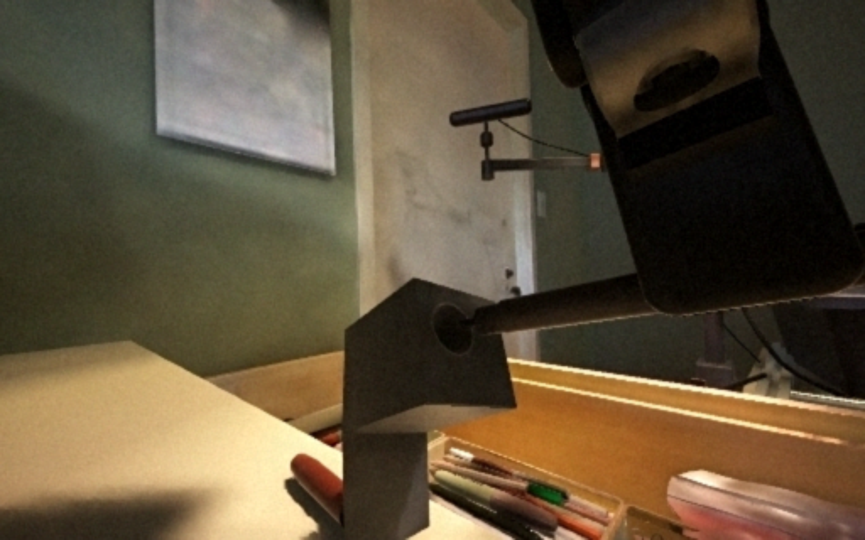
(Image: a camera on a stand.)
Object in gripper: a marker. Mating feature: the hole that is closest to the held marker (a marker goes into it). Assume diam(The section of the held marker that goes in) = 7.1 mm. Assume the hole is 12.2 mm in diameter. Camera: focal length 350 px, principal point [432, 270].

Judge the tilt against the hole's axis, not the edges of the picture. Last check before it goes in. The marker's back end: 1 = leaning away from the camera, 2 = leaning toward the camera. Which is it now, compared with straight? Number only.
1

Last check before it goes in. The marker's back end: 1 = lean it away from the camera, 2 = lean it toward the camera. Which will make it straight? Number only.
2

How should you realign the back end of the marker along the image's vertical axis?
Tilt it up
